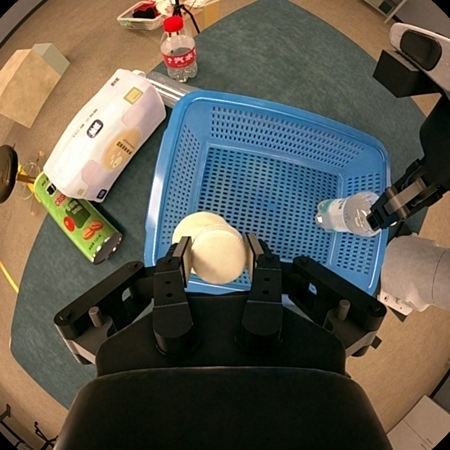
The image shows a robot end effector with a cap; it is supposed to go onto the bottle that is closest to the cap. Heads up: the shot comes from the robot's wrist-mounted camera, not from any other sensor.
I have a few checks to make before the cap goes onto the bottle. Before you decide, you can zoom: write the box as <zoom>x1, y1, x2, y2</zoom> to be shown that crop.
<zoom>140, 200, 270, 330</zoom>
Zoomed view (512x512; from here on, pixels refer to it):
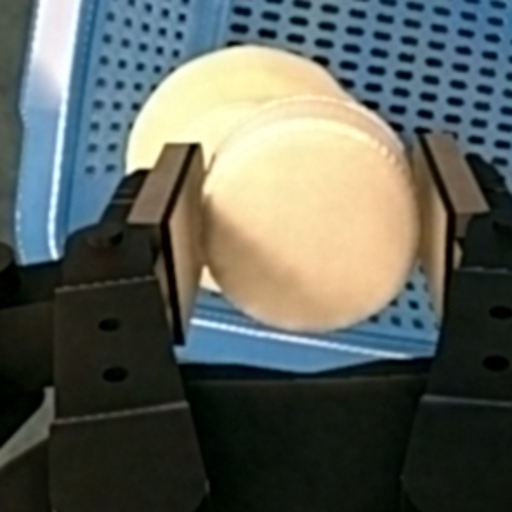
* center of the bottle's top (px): (243, 189)
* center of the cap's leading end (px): (309, 195)
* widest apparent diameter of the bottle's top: 162 px
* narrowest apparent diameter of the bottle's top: 156 px
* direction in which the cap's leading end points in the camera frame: [-0.03, -0.20, 0.98]
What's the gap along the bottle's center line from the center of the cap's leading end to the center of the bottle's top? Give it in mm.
Hard to tell from nearly end-on: probably 16 to 35 mm. A look from the side would settle it.
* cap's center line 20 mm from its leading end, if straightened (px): (311, 210)
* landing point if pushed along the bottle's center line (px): (308, 182)
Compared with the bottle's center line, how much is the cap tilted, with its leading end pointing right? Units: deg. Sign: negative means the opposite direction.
+0.7
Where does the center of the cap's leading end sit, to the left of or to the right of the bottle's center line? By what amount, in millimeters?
right, 14.1 mm
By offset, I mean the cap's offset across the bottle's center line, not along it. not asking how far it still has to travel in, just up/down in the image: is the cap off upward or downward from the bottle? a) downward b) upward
b
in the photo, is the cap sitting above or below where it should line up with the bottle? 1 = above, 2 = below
1
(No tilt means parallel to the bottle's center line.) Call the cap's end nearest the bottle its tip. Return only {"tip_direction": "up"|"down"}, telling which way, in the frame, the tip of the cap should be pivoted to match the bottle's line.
{"tip_direction": "down"}
